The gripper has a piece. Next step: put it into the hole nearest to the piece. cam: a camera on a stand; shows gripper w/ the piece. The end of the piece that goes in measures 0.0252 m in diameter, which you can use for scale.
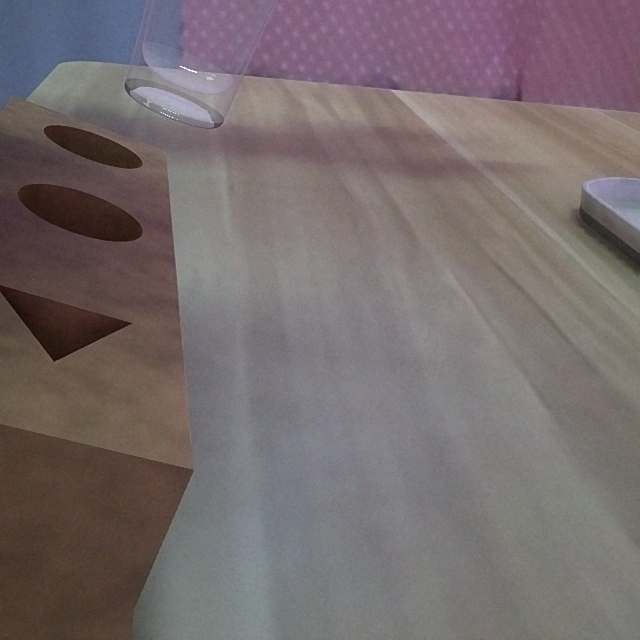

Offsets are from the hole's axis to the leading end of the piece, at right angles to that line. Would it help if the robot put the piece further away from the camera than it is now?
No

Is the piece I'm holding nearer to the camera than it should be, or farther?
It's farther than it should be.

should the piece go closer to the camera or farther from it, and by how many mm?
closer to the camera, 13.7 mm

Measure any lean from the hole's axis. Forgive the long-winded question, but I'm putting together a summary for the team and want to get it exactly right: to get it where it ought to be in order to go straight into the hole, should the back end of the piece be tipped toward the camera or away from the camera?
Away

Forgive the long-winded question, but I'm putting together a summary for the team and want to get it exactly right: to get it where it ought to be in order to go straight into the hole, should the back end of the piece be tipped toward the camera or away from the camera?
Away

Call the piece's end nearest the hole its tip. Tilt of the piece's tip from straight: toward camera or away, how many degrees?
Away, 2°

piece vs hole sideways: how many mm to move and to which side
11.6 mm, left

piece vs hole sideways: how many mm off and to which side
11.6 mm, right

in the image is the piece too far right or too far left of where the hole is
too far right
